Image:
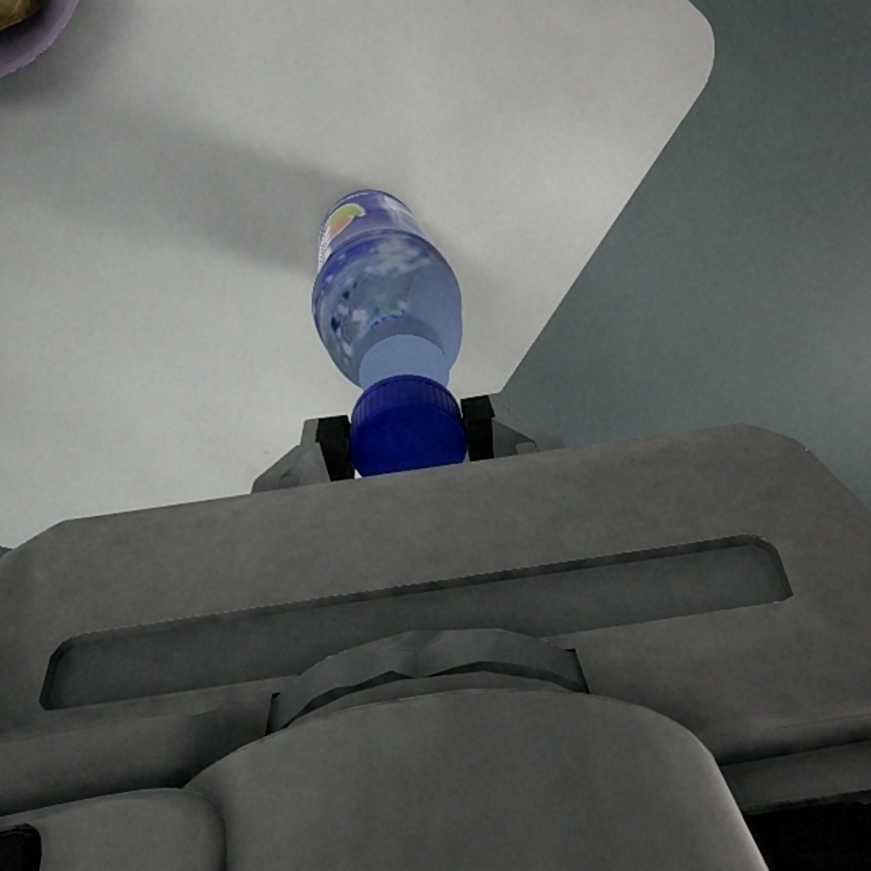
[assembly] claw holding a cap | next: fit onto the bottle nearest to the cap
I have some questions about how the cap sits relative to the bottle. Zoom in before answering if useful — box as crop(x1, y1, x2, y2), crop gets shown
crop(290, 270, 510, 490)
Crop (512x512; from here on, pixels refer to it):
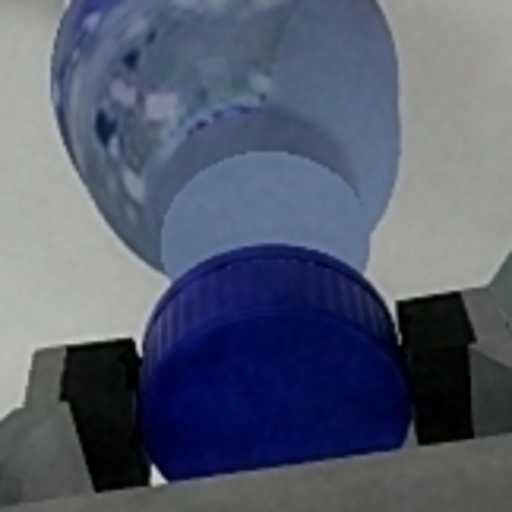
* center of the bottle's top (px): [267, 247]
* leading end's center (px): [271, 356]
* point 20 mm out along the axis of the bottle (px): [282, 309]
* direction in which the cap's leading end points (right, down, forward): [-0.11, -0.57, 0.81]
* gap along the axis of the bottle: 17.2 mm
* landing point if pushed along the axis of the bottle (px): [259, 301]
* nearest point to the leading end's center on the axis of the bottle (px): [280, 299]

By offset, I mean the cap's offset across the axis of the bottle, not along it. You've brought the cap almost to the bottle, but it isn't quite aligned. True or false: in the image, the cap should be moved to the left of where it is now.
False

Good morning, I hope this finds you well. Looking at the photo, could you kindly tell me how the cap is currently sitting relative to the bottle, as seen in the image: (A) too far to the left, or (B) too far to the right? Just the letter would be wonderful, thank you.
A

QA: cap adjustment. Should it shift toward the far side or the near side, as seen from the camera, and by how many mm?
Near side, 9.8 mm

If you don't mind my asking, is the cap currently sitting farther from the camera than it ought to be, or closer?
farther

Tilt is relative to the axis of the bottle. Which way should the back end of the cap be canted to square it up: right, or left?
It should be canted right.
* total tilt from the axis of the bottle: 3°
